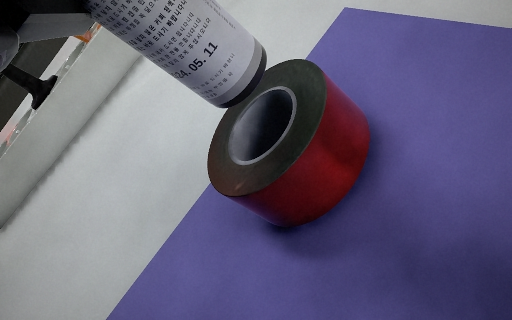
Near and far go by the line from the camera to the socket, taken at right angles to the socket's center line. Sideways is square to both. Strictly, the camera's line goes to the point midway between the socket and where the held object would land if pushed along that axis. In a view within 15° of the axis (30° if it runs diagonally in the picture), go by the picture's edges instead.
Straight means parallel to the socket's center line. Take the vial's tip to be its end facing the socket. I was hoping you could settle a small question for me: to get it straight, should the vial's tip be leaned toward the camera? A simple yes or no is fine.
Yes

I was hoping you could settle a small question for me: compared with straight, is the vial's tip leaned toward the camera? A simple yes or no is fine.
No

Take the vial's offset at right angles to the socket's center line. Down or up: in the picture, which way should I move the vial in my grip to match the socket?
down
